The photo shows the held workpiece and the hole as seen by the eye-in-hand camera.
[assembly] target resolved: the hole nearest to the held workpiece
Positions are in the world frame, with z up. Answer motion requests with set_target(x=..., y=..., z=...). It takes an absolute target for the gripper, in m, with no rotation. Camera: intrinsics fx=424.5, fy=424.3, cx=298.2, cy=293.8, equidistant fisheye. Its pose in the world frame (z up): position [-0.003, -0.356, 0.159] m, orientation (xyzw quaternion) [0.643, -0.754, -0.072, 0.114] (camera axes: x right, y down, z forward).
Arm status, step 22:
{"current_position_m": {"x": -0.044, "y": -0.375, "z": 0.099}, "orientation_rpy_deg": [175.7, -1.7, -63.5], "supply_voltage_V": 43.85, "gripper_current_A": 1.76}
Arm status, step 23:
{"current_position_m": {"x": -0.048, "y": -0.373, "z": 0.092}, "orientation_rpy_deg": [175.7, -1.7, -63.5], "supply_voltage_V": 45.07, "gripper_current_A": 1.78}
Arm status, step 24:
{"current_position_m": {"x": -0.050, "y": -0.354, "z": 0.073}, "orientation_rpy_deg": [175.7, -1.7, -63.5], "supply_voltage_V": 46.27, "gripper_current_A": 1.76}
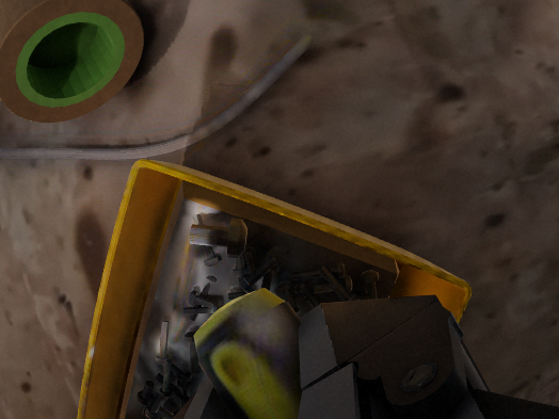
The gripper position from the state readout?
{"x": -0.050, "y": -0.354, "z": 0.073}
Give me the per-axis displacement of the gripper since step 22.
{"x": -0.006, "y": 0.021, "z": -0.026}
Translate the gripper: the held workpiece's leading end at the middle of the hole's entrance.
set_target(x=0.020, y=-0.319, z=0.051)
